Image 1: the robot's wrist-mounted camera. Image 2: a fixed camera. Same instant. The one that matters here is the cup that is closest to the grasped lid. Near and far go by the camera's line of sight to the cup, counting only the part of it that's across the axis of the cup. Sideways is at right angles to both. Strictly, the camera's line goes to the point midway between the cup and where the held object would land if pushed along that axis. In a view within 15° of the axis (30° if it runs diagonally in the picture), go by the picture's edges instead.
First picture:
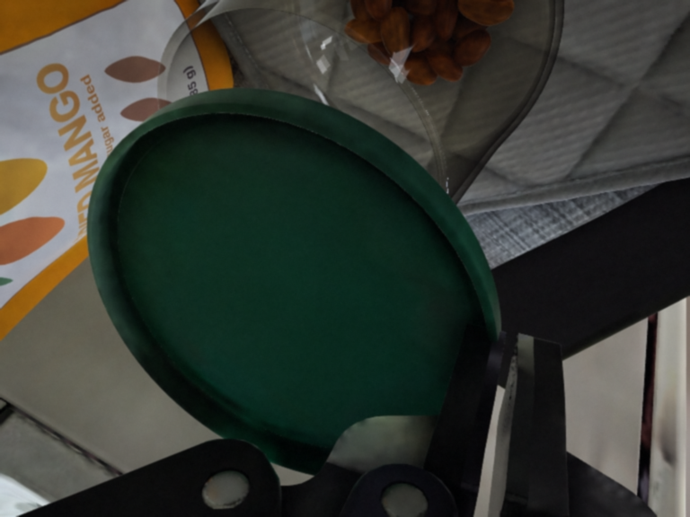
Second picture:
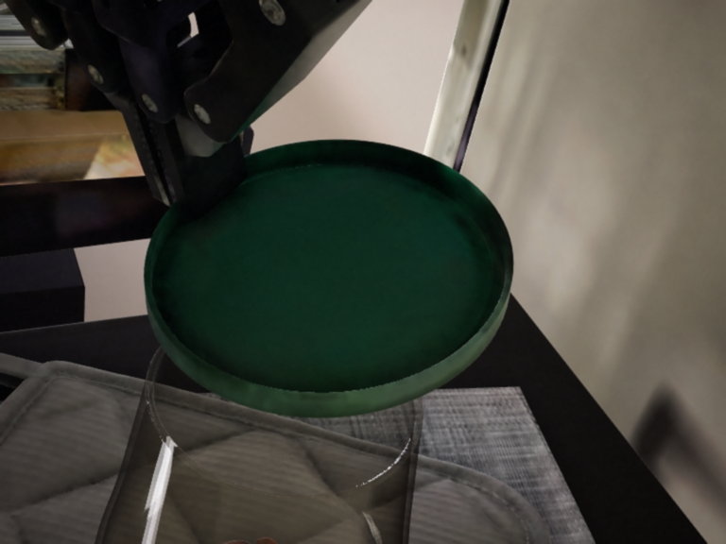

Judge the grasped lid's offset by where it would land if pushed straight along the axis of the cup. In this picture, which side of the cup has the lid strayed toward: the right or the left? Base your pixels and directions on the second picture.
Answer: It has strayed toward the right.
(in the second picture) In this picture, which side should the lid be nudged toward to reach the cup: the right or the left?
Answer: It should be nudged toward the left.
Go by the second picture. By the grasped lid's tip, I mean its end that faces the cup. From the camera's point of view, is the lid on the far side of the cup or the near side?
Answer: The far side
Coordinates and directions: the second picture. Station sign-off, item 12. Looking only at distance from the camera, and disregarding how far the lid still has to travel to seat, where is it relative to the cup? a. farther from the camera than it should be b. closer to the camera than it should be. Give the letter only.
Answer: a
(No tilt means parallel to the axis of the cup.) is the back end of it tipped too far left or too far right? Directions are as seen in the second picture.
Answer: left
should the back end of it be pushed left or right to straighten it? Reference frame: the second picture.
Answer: right
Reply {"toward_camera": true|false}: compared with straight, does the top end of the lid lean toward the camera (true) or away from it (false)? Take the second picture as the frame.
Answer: {"toward_camera": true}
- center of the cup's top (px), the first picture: (292, 164)
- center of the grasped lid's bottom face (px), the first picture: (282, 307)
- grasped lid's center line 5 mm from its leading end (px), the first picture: (272, 322)
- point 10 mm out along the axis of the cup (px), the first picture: (269, 191)
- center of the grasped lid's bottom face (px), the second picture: (329, 272)
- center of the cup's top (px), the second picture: (287, 390)
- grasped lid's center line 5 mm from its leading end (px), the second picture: (329, 258)
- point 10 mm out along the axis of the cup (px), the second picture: (293, 360)
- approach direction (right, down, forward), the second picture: [-0.19, 0.78, 0.60]
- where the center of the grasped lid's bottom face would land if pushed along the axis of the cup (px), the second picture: (314, 341)
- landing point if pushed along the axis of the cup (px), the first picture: (329, 235)
